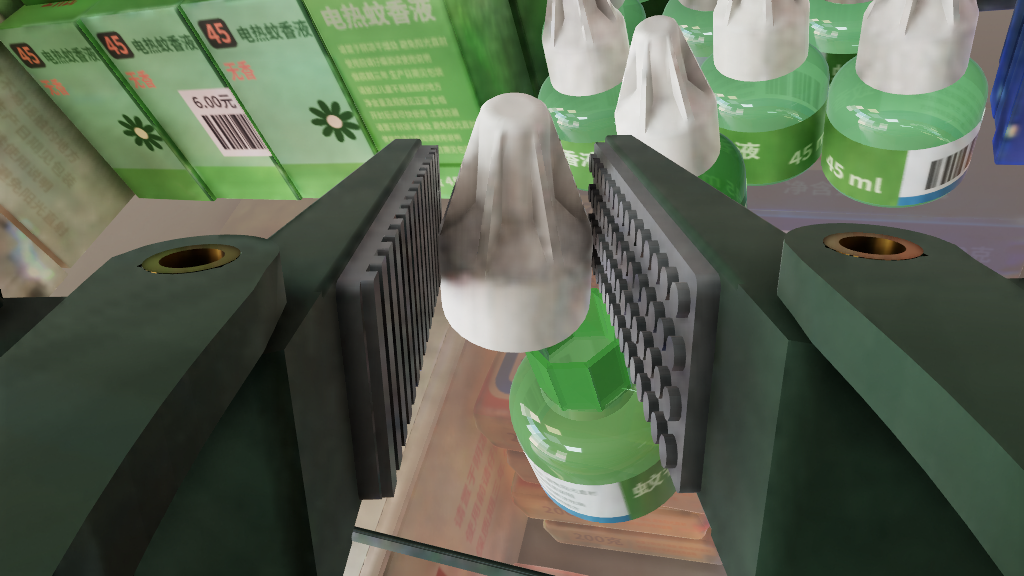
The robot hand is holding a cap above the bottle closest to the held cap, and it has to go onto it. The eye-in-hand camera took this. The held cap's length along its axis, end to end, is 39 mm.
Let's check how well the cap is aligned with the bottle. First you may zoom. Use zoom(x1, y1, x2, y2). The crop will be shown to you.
zoom(280, 60, 710, 490)
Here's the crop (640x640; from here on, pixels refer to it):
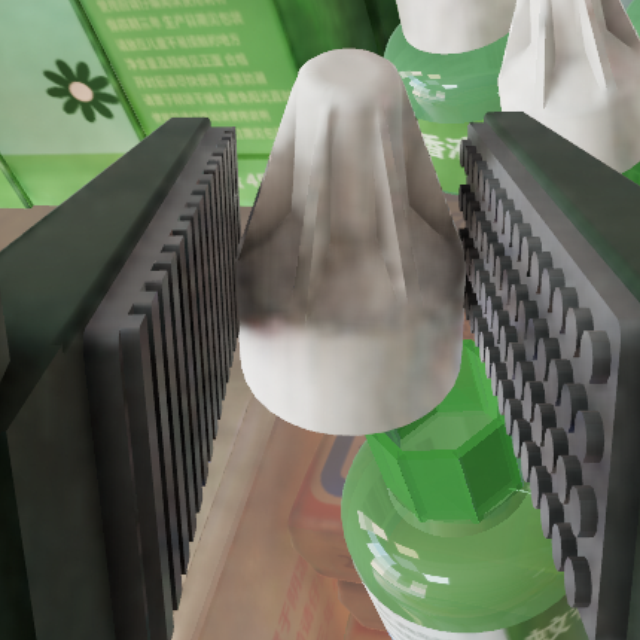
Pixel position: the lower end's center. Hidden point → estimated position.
[351, 353]
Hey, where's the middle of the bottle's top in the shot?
[434, 397]
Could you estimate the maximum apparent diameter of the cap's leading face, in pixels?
219
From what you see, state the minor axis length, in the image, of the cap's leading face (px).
154
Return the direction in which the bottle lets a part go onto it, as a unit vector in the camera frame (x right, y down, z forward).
[0.25, 0.64, 0.73]
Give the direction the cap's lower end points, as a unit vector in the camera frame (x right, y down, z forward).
[0.01, 0.72, 0.70]
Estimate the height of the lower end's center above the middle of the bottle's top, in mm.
17
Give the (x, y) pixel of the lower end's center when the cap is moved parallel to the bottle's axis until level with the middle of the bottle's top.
[381, 431]
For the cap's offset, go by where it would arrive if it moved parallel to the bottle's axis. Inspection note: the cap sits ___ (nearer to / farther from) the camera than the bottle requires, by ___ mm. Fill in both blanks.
Nearer to, 3 mm
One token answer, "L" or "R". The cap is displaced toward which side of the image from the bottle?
L
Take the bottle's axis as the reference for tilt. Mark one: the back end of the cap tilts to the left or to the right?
right
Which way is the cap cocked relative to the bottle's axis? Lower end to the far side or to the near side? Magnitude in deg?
1° to the near side
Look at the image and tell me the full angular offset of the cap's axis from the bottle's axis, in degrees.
15
